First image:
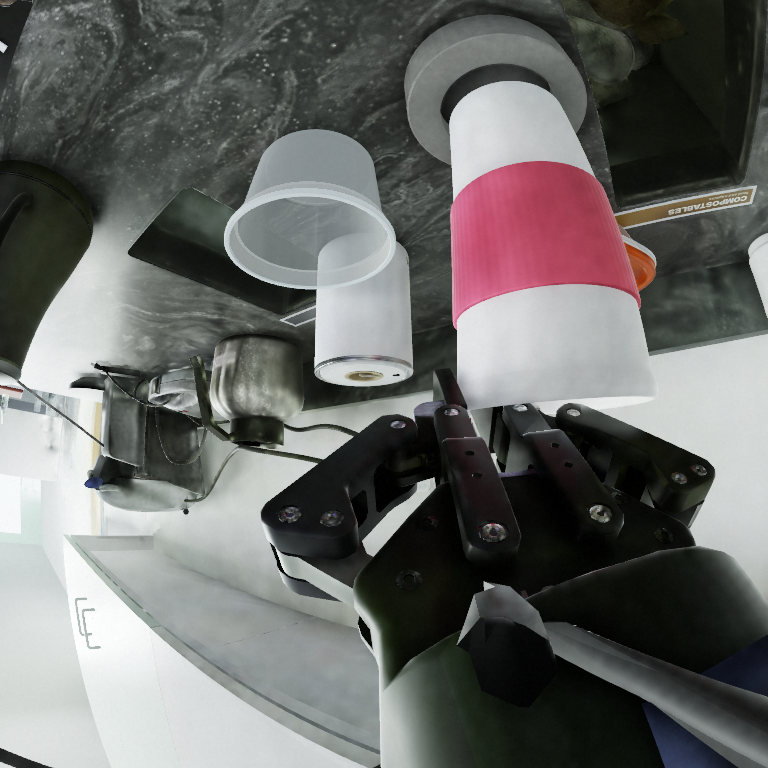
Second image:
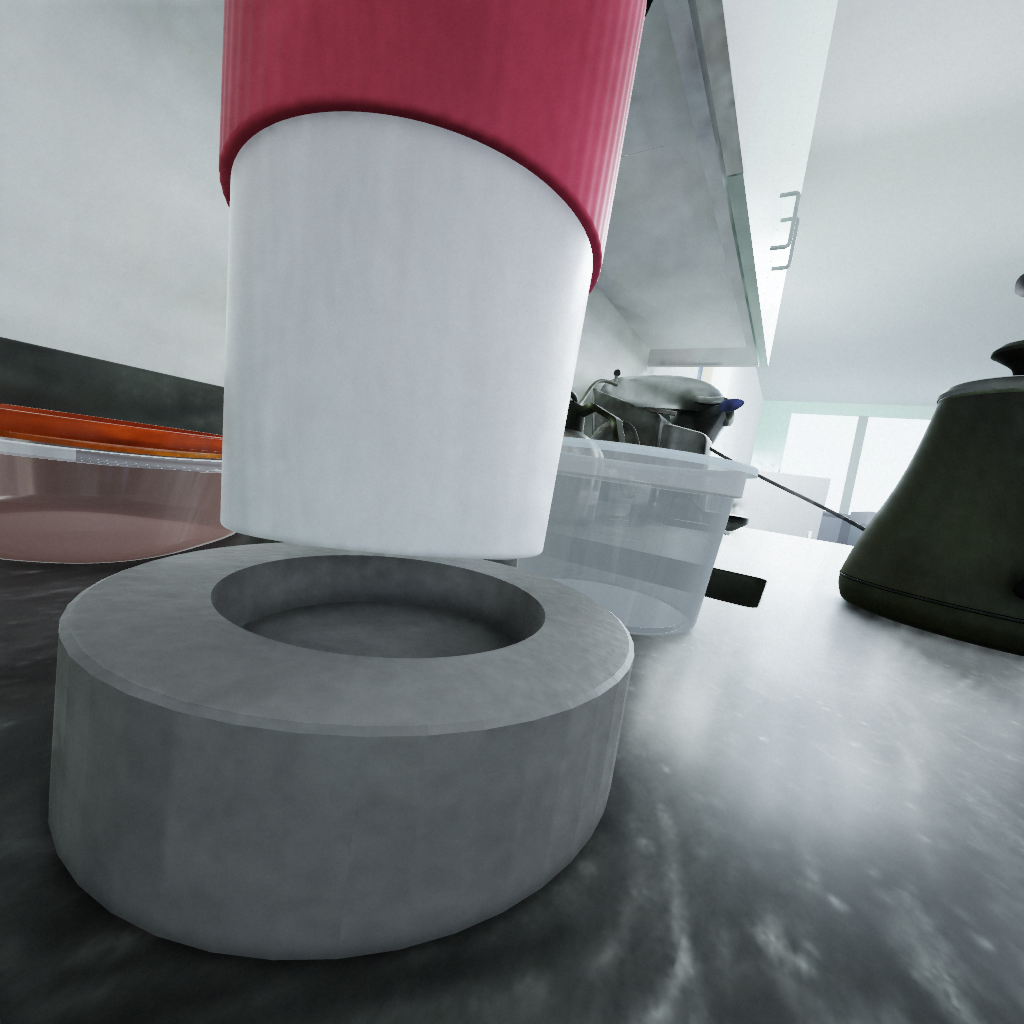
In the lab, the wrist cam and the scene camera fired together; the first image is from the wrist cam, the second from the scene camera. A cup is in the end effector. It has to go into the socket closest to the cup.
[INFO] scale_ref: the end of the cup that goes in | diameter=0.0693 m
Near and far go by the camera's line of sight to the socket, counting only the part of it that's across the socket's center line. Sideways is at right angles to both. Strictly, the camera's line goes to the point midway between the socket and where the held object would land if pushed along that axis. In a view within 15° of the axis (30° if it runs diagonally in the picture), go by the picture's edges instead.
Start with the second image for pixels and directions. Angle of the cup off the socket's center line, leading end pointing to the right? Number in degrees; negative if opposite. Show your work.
Leading end at (395, 537)
50 mm back along its center line: (419, 320)
If it were straight, that would be at (423, 313)
The difference has a component of 3.7 px to the left
At about 4.63 px/mm, that's 3.7 / 4.63 = 0.8 mm
Its rear end leans asin(0.8 / 50) = 1° that way, so its leading end points to the right
Answer: 1
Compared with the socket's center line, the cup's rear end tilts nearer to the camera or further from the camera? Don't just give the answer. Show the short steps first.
If it were straight, the cup would be seen about 80° from end-on
It's seen about 85° from end-on
Its rear end leans 85 - 80 = 5° further from the camera, so its leading end points nearer to the camera
Answer: further
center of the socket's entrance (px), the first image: (499, 112)
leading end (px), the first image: (507, 123)
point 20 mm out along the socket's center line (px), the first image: (507, 132)
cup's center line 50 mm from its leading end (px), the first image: (524, 189)
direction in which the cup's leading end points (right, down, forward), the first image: [-0.02, -0.99, 0.15]
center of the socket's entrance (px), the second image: (394, 591)
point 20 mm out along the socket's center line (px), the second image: (405, 507)
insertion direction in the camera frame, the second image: [-0.15, 0.99, 0.09]
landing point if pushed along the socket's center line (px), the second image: (388, 592)
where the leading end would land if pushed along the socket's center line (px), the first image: (502, 111)
